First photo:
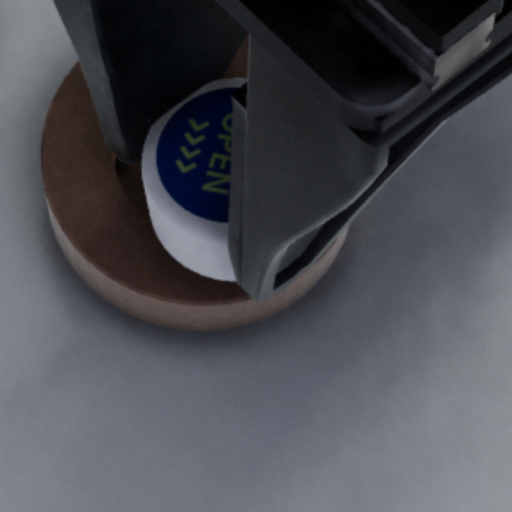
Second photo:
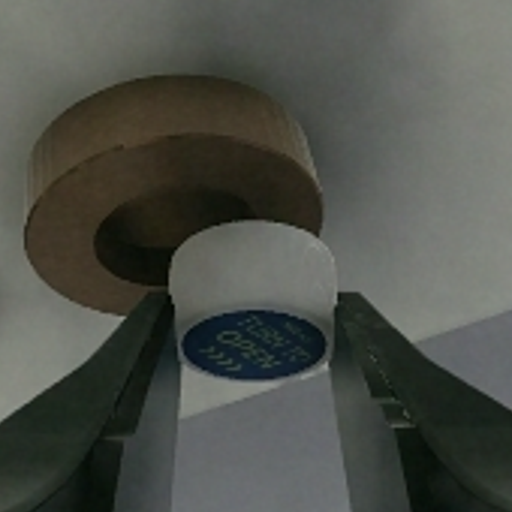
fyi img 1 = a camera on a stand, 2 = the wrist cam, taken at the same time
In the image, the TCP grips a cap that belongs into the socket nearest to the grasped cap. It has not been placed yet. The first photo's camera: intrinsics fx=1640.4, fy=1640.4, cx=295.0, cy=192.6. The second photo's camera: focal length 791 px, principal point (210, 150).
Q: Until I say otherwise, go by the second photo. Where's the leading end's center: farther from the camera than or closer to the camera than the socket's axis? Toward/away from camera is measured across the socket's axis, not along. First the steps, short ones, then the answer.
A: The second photo: leading end at (252, 269), socket at (177, 240)
The first photo: leading end at (239, 200), socket at (203, 150)
Let g be the gap along the axis, d the offset away from the second photo's camera, and s the offset to the right in the second photo
s ≈ 12.8 mm
In the second photo it looks 7.1 mm out along the axis: 0.81 g + 0.59 d - 0.03 s = 7.1
In the first photo it looks -8.0 mm out along the axis: 0.39 g - 0.65 d - 0.65 s = -8.0
Solving: g = 6.7 mm, d = 3.5 mm
So: farther

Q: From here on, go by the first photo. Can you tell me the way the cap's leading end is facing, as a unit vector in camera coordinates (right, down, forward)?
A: [0.03, 0.47, 0.88]

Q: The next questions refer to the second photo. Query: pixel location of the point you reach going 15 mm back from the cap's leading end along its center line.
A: (253, 342)

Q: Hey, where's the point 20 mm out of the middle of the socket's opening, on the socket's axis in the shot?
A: (190, 335)

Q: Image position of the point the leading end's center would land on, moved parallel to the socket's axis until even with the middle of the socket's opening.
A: (246, 240)

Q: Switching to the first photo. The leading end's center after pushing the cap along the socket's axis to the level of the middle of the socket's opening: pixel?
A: (237, 214)

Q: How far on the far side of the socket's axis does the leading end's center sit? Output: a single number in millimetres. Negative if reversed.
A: -11.3

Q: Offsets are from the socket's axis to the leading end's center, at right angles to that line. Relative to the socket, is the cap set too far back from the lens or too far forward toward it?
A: Too far forward toward the lens, 11.3 mm.
